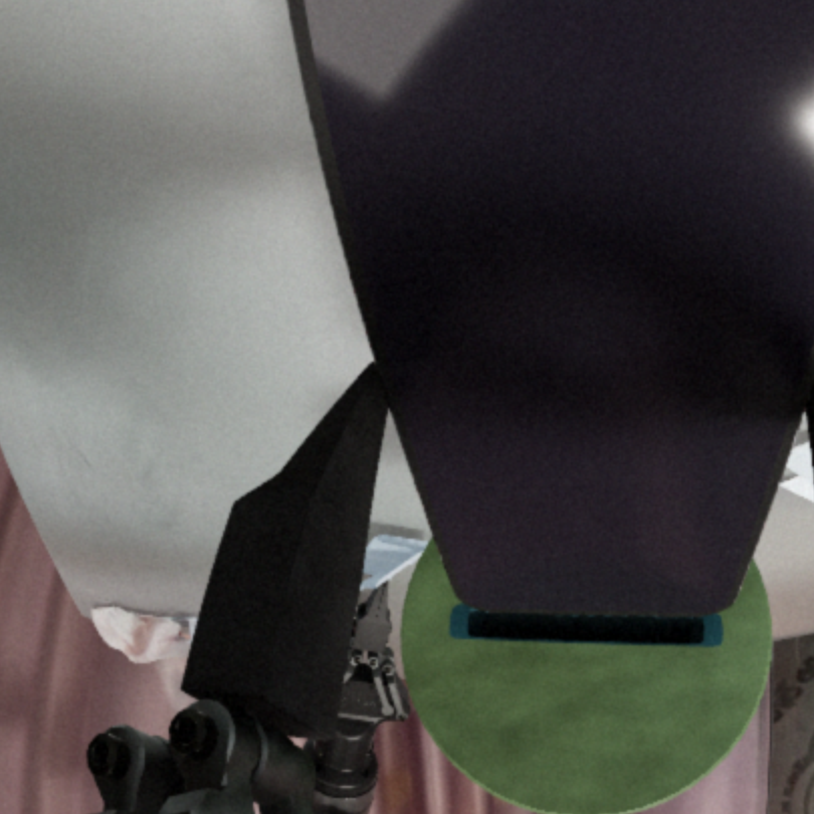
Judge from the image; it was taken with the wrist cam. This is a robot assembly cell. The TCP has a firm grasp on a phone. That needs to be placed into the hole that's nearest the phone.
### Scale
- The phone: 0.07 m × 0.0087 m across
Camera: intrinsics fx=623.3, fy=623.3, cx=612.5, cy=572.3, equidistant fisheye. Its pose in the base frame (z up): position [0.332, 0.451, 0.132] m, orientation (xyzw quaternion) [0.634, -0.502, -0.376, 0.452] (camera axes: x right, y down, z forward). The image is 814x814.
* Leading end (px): (595, 603)
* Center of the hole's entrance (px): (585, 625)
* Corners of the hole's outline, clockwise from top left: (468, 606), (704, 613), (704, 643), (466, 636)
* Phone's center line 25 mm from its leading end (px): (595, 548)
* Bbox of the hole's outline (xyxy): [466, 606, 704, 643]
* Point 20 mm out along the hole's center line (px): (584, 608)
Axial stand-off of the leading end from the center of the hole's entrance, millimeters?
Hard to tell when looking along the axis: probably 11 to 30 mm. A side view would settle it.
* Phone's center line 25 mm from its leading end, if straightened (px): (595, 573)
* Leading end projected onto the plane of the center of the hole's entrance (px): (595, 625)
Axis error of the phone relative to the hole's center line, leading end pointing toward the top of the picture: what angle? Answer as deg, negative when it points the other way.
-14
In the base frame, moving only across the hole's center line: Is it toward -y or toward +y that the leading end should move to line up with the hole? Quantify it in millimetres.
2.9 mm +y
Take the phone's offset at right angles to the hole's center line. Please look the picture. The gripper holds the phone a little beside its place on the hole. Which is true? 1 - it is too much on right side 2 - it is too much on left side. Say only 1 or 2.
1
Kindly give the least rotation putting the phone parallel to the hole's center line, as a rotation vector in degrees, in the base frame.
[3, -14, 0]
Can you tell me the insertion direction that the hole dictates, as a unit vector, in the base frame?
[-0.98, -0.19, 0.00]
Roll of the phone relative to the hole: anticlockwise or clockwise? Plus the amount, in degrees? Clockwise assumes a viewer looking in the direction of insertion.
0°
